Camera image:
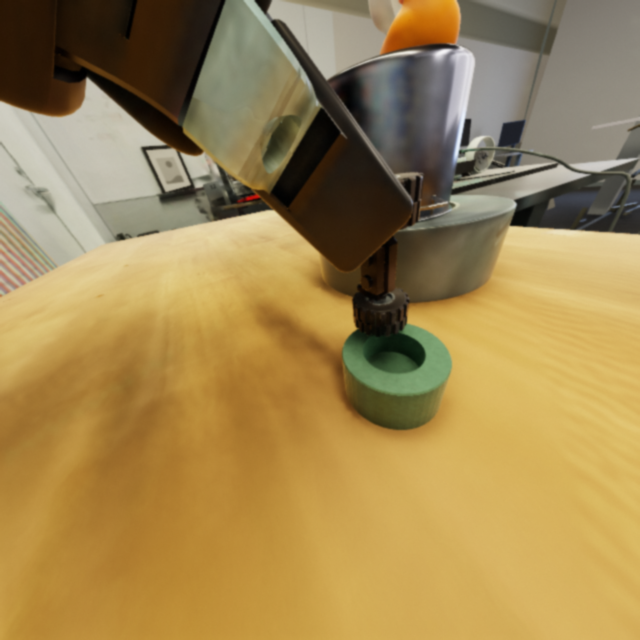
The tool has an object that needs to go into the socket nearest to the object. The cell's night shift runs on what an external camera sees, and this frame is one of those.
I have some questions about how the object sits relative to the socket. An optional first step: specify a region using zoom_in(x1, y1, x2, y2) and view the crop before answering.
zoom_in(270, 210, 480, 420)
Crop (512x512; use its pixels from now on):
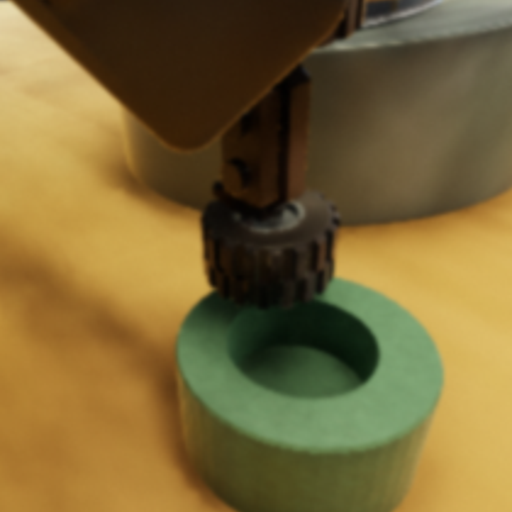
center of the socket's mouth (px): (299, 342)
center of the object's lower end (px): (266, 270)
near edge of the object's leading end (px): (262, 312)
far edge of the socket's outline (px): (299, 297)
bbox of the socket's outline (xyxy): [225, 297, 379, 398]
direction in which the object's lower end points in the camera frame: [0.16, 0.79, 0.60]
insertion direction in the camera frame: [0.14, 0.82, 0.56]
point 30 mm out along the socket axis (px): (314, 154)
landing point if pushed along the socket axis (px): (266, 291)

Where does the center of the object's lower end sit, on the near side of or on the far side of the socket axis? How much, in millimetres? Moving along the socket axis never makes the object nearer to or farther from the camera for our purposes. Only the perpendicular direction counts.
far side, 12.1 mm

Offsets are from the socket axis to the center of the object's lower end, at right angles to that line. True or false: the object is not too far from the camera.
False

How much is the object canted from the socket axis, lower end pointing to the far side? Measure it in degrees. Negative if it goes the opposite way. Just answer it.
3.2
